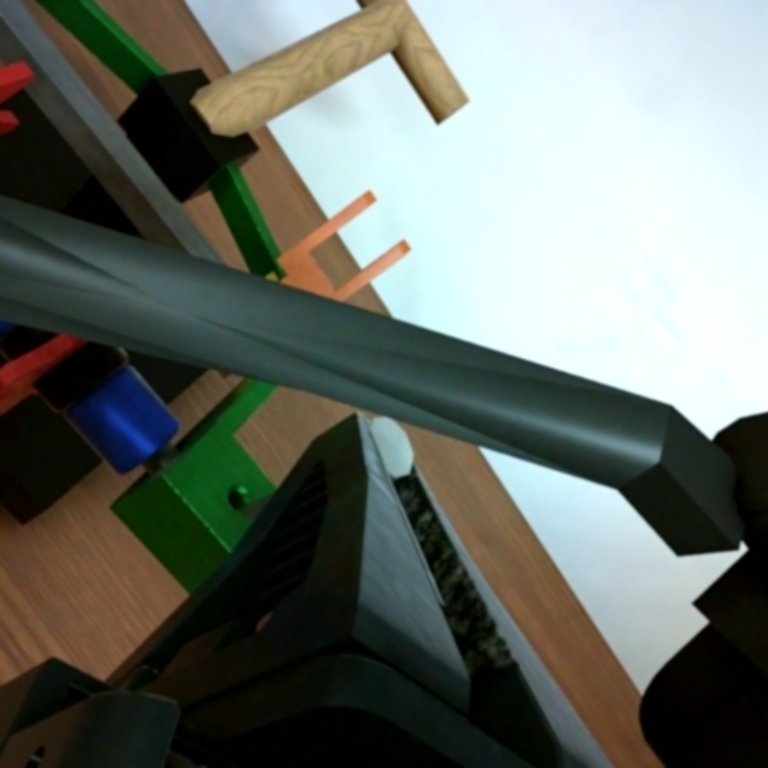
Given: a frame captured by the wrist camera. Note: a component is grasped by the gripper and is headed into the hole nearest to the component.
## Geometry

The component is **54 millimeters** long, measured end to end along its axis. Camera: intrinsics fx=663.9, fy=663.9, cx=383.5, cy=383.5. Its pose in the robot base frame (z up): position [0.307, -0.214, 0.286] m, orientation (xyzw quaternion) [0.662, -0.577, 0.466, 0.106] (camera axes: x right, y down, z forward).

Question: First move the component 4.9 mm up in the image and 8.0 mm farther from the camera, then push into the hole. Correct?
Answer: Yes. It's already straight, so go ahead.

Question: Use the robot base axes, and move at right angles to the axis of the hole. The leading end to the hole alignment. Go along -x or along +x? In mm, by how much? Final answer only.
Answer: 8.3 mm +x

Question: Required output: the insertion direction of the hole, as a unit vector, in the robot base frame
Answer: [0.00, 0.00, -1.00]

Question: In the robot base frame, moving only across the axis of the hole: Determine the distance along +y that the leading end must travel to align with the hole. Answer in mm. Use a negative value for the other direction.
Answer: -4.3

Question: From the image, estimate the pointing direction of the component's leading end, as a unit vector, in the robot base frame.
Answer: [0.01, -0.01, -1.00]

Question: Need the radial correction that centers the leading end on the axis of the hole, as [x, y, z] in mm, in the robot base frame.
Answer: [8.3, -4.3, 0.0]
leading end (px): (243, 515)
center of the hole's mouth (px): (238, 498)
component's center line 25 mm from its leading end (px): (305, 486)
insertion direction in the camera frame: [-0.74, 0.40, 0.54]
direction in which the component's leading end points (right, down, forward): [-0.73, 0.40, 0.56]
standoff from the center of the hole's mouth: 8.1 mm
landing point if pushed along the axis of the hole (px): (225, 524)
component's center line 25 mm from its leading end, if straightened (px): (306, 486)
